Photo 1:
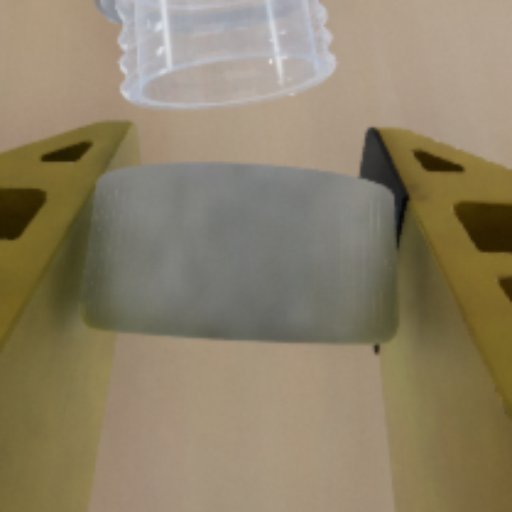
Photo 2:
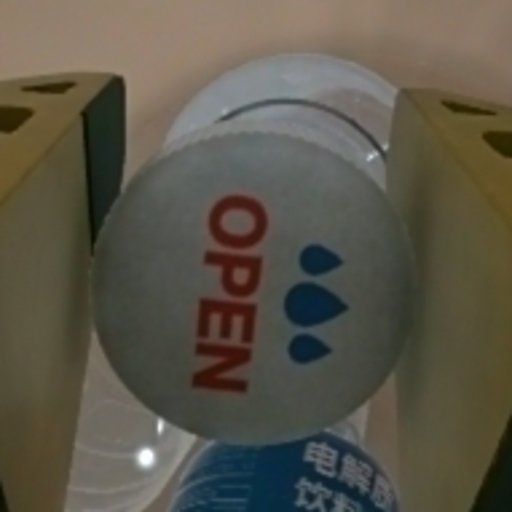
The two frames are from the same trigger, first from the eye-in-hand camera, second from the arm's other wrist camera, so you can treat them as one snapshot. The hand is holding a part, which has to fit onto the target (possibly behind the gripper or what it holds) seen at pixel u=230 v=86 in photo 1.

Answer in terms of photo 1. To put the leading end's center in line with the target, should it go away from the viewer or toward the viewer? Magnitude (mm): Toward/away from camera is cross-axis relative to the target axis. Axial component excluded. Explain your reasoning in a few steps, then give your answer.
Leading end at [245, 192], target at [230, 86]
Gap along the axis ≈ 13.7 mm
Pushed straight on, it lands at [231, 79]
Its miss has a component of 6.3 px toward the viewer
Scale that way ≈ 1.77 px/mm
Offset = 6.3 / 1.77 = 3.6 mm
=> Away, 3.6 mm
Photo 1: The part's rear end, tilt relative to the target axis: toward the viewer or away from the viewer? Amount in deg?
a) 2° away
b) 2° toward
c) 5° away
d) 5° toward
d
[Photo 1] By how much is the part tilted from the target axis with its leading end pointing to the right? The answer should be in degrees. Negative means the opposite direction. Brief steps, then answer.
Leading end at [245, 192]
10 mm back along its center line: [240, 286]
If it were straight, that would be at [256, 285]
The difference has a component of 15.9 px to the left
At about 8.92 px/mm, that's 15.9 / 8.92 = 1.8 mm
Its rear end leans asin(1.8 / 10) = 10° that way, so its leading end points to the right
=> 10
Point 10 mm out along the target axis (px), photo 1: [240, 164]
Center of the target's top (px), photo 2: [272, 225]
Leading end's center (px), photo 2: [252, 266]
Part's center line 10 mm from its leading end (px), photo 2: [253, 288]
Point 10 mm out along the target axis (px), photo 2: [260, 233]
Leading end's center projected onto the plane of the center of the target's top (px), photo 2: [268, 252]
